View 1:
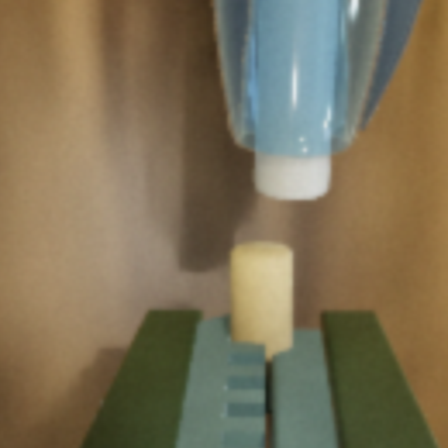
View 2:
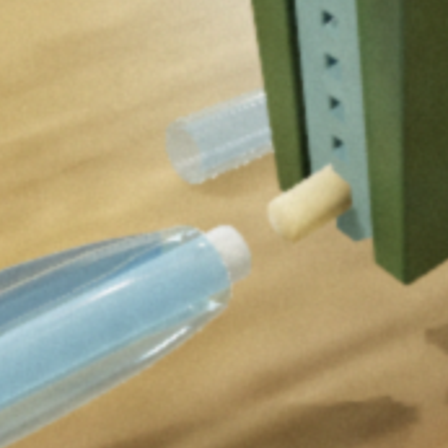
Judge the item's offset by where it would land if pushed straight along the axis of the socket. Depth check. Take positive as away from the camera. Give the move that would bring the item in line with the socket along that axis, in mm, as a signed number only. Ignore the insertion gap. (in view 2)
+2.7
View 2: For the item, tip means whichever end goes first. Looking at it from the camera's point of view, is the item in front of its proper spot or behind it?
front
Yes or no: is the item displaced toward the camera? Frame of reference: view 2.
Yes
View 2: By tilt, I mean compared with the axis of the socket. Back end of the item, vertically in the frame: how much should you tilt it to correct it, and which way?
5°, down
